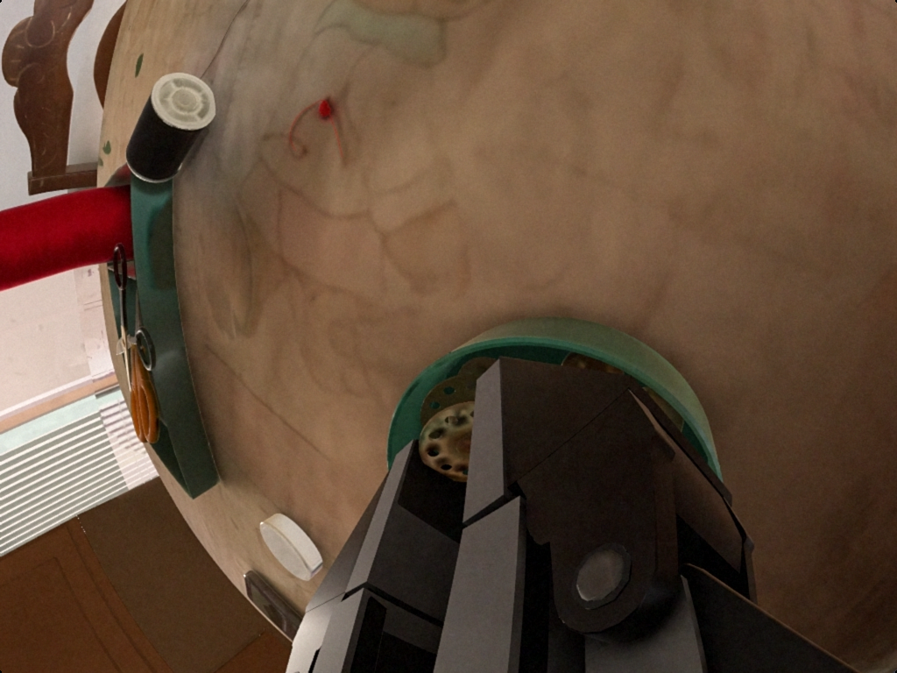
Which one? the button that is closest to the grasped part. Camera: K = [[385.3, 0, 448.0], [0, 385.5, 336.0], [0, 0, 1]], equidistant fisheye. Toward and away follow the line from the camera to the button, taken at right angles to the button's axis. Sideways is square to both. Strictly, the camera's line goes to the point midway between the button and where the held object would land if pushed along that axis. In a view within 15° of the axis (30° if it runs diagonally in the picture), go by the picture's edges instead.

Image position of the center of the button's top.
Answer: (485, 392)
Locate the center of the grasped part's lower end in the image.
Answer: (467, 413)
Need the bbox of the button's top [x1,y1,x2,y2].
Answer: [454, 359, 519, 423]
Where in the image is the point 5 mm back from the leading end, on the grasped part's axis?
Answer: (469, 428)
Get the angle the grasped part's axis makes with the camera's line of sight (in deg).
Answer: 38°
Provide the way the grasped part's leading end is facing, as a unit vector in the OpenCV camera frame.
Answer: [-0.03, -0.44, 0.90]
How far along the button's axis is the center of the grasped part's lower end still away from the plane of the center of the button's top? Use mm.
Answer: 14.5 mm
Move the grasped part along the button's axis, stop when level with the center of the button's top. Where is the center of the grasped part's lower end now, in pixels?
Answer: (493, 387)
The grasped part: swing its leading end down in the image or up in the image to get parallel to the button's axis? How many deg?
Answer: down, 29°
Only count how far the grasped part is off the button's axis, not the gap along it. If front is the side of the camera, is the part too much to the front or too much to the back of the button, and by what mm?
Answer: Too much to the front, 2.6 mm.
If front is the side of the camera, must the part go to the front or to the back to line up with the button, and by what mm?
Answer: To the back, 2.6 mm.
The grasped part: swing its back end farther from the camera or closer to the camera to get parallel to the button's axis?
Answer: farther
